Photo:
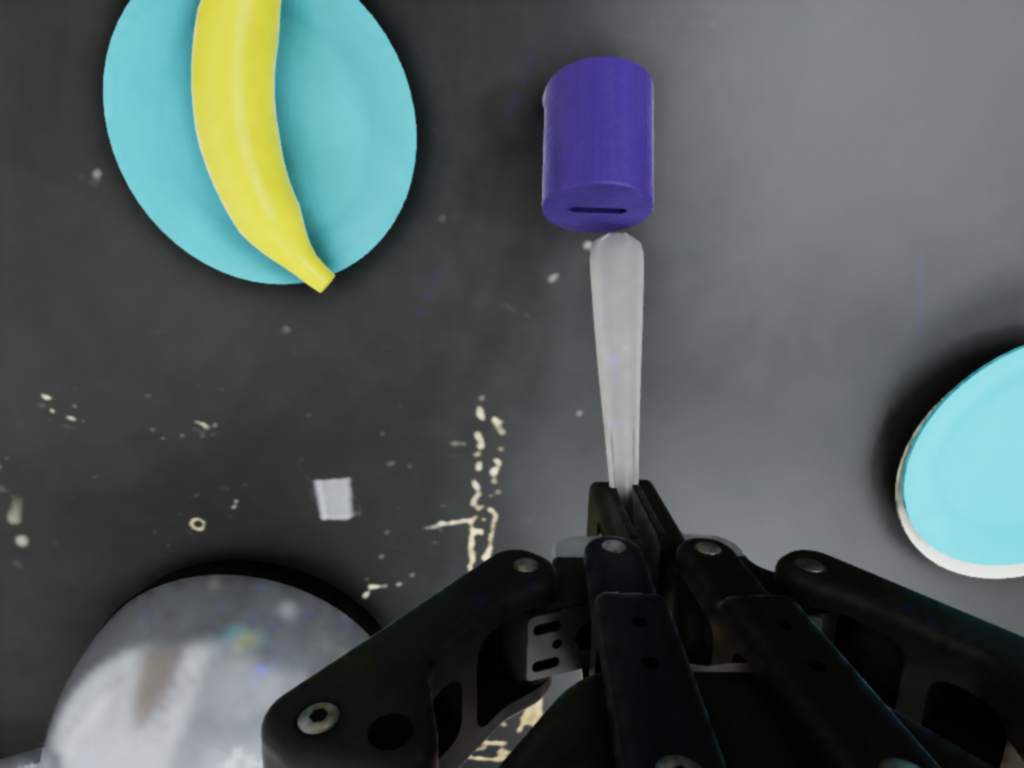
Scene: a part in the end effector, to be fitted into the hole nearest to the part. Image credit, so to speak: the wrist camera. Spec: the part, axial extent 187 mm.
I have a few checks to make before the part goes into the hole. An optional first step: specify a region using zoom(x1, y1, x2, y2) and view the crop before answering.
zoom(500, 150, 820, 470)
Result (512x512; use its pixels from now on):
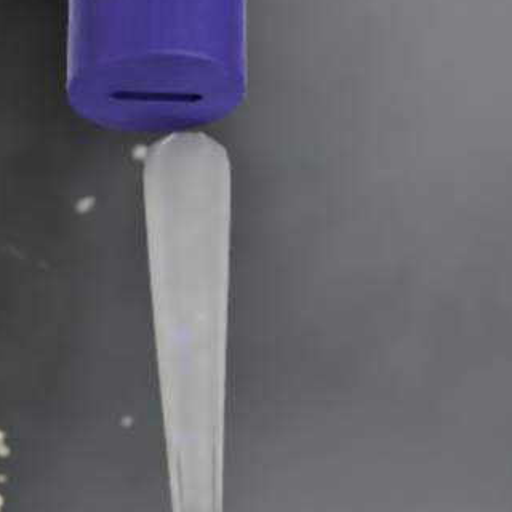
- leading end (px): x=186, y=133
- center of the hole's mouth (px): x=155, y=96
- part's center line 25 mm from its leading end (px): x=189, y=263
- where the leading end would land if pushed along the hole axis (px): x=186, y=118
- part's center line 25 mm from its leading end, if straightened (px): x=185, y=264
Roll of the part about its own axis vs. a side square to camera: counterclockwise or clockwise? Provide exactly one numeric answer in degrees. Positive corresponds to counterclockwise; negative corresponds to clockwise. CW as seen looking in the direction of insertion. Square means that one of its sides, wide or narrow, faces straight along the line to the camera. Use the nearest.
-11
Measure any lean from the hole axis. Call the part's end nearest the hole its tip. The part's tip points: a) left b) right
a
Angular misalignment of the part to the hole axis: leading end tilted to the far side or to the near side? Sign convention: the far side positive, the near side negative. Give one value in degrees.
1
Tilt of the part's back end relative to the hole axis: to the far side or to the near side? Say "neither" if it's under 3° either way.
neither
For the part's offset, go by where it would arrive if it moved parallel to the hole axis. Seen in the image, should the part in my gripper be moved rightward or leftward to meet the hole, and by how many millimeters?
Leftward, 6 mm
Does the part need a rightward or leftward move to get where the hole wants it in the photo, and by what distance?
Leftward, 6 mm
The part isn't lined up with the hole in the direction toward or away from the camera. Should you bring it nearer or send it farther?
Nearer
